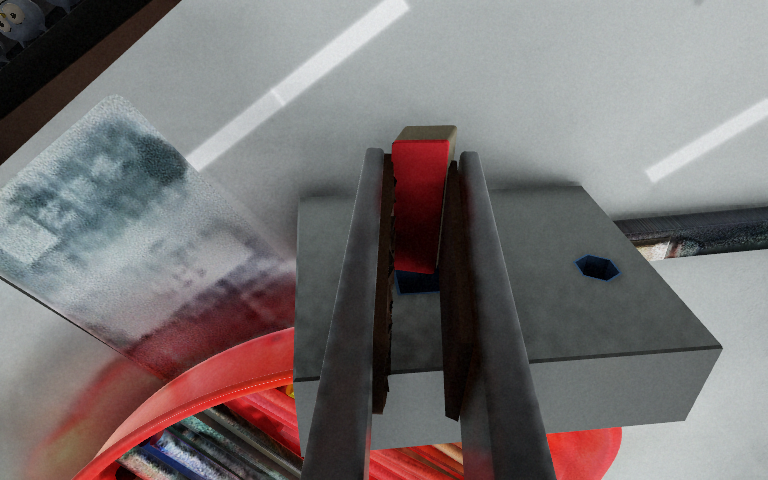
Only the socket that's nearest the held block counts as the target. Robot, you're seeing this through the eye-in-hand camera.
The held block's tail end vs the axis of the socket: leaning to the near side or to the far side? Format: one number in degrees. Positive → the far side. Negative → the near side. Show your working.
Leading end at x=415, y=262
30 mm back along its center line: x=422, y=147
If it were straight, that would be at x=423, y=148
The difference has a component of 0.6 px to the far side
At about 1.98 px/mm, that's 0.6 / 1.98 = 0.3 mm
Its tail end leans asin(0.3 / 30) = 1° that way, so its leading end points to the near side
=> 1
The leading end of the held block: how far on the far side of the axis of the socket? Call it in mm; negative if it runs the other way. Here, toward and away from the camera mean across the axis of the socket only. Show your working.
Leading end at x=415, y=262, socket at x=423, y=277
Gap along the axis ≈ 8.7 mm
Pushed straight in, it lands at x=414, y=289
Its miss has a component of 12.8 px to the near side
Scale that way ≈ 2.45 px/mm
Offset = 12.8 / 2.45 = 5.2 mm
=> -5.2
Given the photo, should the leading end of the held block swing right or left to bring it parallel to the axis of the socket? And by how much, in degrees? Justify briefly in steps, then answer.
Leading end at x=415, y=262
30 mm back along its center line: x=422, y=147
If it were straight, that would be at x=423, y=148
The difference has a component of 0.8 px left
At about 4.73 px/mm, that's 0.8 / 4.73 = 0.2 mm
Its tail end leans asin(0.2 / 30) = 0° that way
=> 0 deg
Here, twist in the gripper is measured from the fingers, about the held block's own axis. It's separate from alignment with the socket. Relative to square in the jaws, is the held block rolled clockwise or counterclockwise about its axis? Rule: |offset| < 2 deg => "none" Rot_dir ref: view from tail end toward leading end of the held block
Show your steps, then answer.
Across its leading end, its midline runs from x=394, y=258 to x=438, y=266
Square in the fingers, that would run from x=393, y=261 to x=438, y=263
So it's rolled about 16° clockwise
=> clockwise
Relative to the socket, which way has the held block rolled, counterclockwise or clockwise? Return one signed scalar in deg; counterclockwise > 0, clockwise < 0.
-24
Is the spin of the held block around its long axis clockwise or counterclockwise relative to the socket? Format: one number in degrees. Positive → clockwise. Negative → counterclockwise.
24
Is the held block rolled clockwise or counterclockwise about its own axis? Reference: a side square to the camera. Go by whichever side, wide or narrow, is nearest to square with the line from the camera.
clockwise
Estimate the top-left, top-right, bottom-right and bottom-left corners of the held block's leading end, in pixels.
x=399, y=247, x=442, y=256, x=433, y=278, x=388, y=269
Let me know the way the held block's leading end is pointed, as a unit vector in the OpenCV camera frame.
[-0.01, 0.83, 0.56]
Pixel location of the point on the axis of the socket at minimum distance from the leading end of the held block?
x=425, y=250
